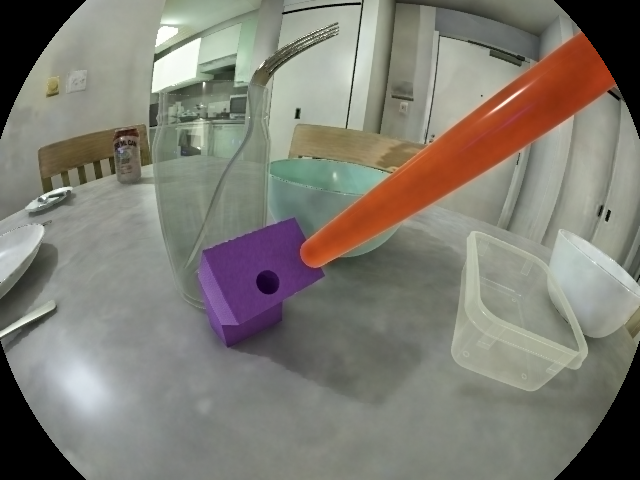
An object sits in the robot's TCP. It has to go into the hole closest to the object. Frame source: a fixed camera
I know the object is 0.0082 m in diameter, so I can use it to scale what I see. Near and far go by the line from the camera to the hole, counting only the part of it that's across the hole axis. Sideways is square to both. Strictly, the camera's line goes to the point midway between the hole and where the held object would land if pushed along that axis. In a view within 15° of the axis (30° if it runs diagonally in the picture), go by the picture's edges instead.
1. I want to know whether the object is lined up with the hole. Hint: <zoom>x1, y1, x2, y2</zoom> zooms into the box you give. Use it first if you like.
<zoom>230, 200, 400, 370</zoom>
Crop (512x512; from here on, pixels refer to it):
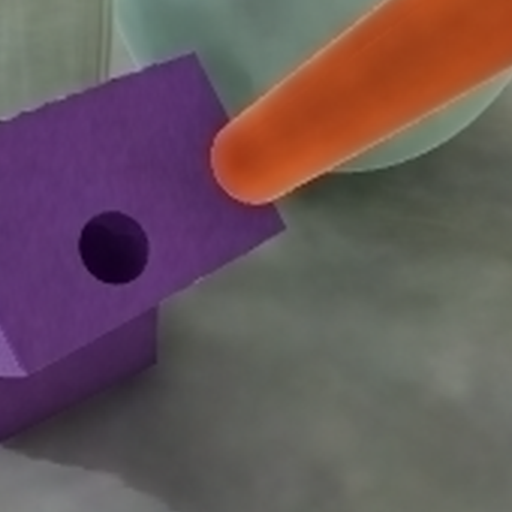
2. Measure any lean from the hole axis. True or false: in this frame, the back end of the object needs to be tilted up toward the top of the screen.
False
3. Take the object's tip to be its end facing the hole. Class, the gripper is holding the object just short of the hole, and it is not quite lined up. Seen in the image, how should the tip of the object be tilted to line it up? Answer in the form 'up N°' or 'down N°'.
up 2°
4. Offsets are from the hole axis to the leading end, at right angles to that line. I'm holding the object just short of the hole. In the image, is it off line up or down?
up
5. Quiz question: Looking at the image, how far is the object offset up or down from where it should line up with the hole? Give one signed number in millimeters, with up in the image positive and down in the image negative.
+0.7 mm
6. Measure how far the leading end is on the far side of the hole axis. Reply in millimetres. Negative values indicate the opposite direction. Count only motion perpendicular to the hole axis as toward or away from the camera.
+6.4
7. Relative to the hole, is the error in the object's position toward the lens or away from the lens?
Away from the lens
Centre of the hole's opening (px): [114, 247]
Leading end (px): [249, 163]
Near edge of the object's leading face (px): [216, 181]
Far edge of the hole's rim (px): [144, 231]
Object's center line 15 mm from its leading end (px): [340, 102]
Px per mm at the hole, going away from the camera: 7.7
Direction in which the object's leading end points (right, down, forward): [-0.50, 0.36, 0.79]
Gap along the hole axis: 24.5 mm
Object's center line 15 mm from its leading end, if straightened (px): [343, 107]
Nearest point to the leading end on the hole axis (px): [202, 199]
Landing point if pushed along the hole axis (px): [153, 219]
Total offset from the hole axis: 6.4 mm
